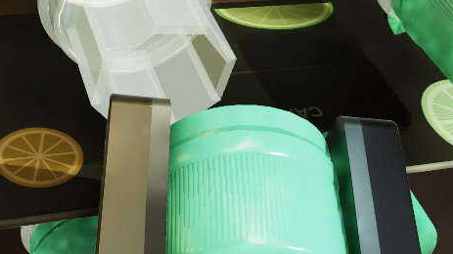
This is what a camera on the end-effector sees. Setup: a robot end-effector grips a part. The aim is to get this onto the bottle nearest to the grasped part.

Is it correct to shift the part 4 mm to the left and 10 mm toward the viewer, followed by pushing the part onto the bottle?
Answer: Not yet. Tilt the part's tail end 17 deg to the right, pivoting on its leading end. Then make that move, and push it straight on.
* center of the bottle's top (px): [165, 81]
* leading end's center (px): [237, 161]
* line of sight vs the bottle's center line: 47 deg
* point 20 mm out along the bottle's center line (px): [216, 198]
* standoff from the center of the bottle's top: 10 mm
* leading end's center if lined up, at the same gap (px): [188, 134]
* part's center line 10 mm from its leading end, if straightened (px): [266, 221]
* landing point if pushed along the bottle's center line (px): [212, 111]
